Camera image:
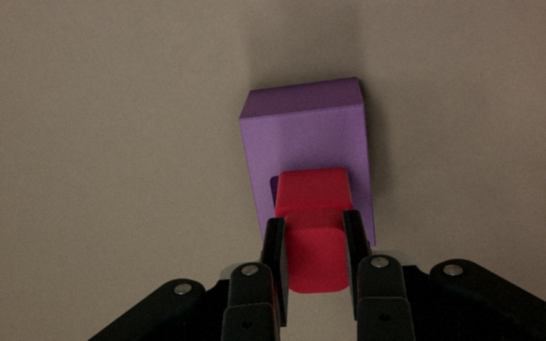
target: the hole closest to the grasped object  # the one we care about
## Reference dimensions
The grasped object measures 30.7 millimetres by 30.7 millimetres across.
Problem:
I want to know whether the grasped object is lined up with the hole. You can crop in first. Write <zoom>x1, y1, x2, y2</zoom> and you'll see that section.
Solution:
<zoom>190, 90, 430, 330</zoom>
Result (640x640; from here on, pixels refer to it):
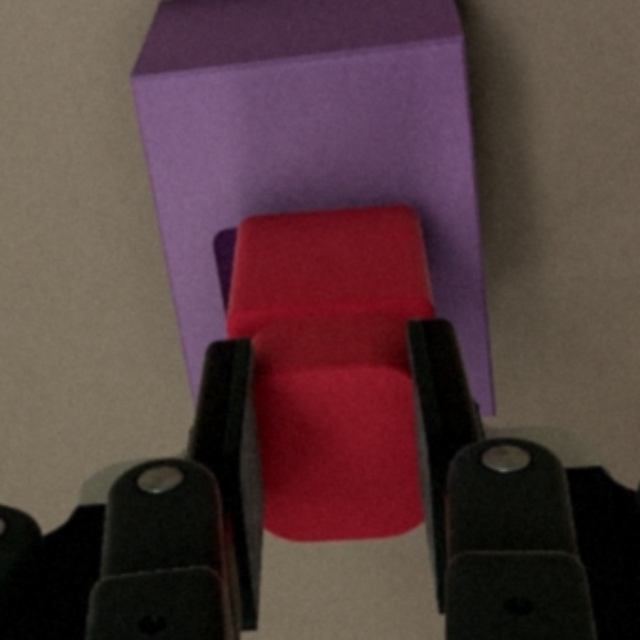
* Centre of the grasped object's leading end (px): (333,292)
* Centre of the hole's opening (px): (312,300)
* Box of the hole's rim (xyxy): [210, 210, 410, 383]
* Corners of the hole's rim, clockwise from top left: (210,230), (392,210), (410,367), (237,383)
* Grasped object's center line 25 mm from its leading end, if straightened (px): (333,370)
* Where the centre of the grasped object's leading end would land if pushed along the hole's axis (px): (333,281)
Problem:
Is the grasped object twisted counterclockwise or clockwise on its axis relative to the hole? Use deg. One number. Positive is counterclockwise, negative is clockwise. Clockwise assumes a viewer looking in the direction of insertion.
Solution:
-2
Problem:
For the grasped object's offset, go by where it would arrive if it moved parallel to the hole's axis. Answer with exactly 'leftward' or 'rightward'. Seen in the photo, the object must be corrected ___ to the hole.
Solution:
leftward
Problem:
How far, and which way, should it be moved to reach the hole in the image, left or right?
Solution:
4 mm left
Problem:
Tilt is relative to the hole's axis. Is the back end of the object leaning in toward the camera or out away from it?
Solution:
toward
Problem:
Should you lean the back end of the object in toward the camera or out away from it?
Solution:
away
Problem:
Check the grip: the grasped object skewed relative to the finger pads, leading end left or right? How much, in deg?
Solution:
0°
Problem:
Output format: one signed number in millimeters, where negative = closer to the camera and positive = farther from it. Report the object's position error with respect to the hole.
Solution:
-4
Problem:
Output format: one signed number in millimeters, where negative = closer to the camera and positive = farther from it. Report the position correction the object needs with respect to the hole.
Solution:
4
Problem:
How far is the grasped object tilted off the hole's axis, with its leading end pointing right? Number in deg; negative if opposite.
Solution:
-1
